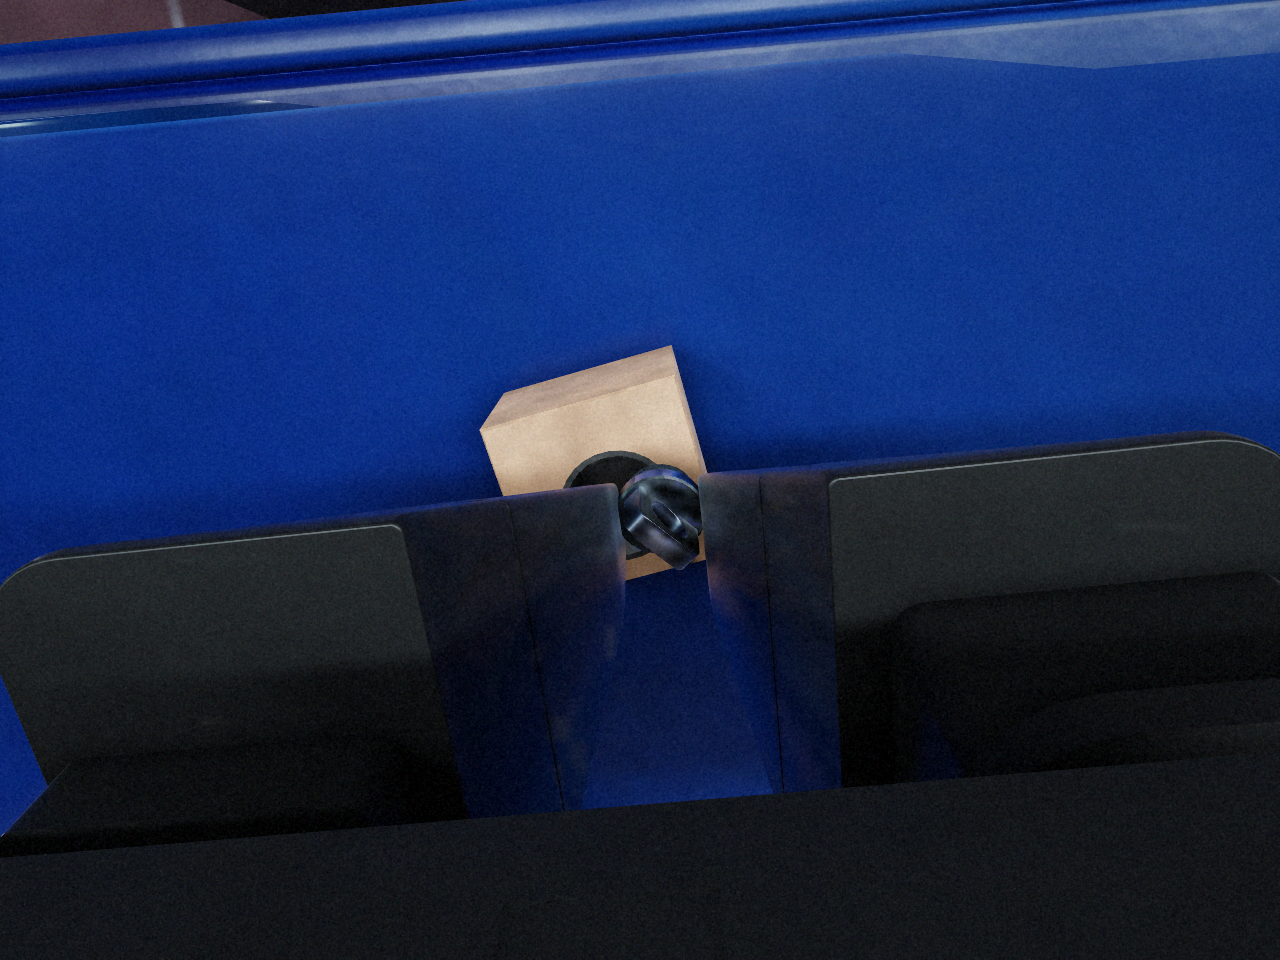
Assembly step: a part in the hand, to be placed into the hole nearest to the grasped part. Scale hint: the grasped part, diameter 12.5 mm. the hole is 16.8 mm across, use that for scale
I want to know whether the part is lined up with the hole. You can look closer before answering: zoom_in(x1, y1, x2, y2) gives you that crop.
zoom_in(530, 290, 840, 600)
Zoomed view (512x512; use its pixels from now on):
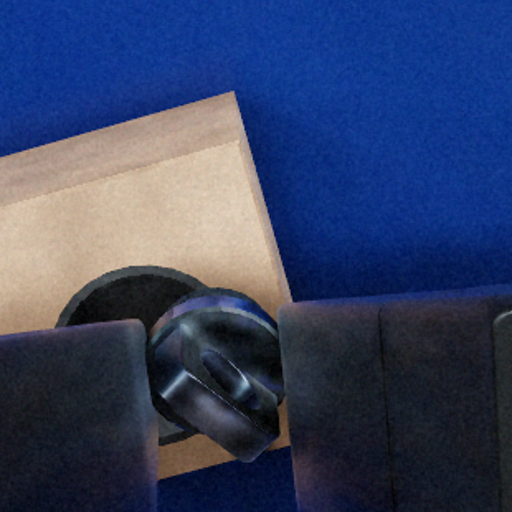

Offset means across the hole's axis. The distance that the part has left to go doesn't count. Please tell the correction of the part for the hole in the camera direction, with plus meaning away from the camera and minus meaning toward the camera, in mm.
+6.8 mm

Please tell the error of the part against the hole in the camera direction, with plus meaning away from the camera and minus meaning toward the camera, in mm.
-6.8 mm

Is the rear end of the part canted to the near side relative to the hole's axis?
no

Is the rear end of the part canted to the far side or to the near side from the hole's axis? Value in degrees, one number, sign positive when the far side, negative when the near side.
+9.7

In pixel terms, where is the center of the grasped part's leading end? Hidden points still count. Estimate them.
[215, 337]

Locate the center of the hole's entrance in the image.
[146, 357]

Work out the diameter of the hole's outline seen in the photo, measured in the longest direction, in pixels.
173

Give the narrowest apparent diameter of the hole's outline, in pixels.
162

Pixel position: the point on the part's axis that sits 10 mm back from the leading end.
[217, 397]

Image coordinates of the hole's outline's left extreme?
[59, 354]

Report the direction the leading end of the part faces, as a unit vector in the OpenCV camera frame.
[0.00, -0.47, 0.88]

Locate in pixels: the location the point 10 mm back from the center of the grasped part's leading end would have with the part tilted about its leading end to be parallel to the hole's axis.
[216, 378]

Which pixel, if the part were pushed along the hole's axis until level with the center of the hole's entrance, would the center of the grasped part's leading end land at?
[213, 293]
